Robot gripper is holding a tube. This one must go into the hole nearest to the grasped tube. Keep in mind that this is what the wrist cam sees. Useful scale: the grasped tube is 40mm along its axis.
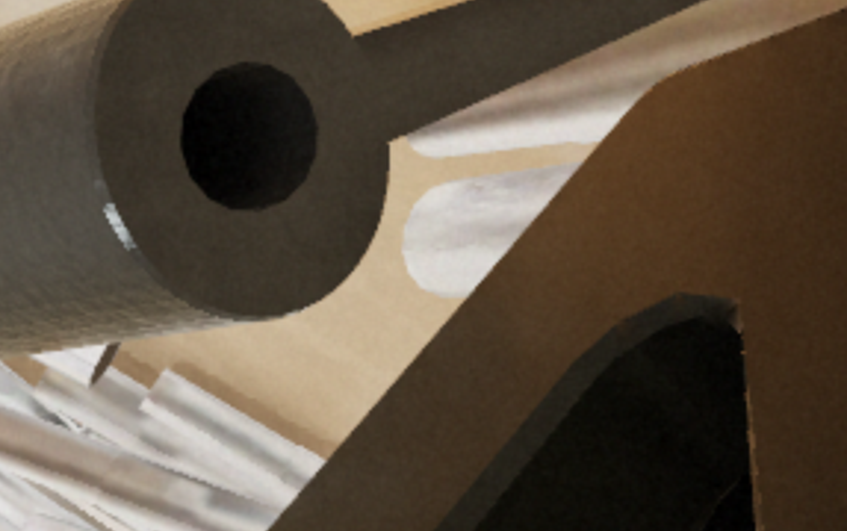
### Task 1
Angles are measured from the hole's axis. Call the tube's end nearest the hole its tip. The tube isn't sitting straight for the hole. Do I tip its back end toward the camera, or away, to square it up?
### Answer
Away
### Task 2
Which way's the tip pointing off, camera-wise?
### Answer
Away from the camera.
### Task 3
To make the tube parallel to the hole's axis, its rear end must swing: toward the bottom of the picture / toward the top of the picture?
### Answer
Up
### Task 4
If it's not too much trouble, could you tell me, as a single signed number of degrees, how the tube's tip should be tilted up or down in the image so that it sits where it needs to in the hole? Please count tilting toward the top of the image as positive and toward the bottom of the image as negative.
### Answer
-3.1°
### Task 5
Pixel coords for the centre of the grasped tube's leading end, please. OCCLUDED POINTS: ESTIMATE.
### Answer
(454, 238)
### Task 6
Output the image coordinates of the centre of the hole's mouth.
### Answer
(251, 136)
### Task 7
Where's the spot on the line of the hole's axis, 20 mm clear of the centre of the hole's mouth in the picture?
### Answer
(540, 64)
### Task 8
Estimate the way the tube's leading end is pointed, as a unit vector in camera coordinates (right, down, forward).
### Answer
[-0.66, 0.03, 0.75]
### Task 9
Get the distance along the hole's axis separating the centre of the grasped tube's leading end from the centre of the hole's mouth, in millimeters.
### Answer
12.8 mm
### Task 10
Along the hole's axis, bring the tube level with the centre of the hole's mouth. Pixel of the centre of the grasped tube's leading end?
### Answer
(277, 269)
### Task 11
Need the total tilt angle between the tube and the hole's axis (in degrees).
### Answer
5.4 deg
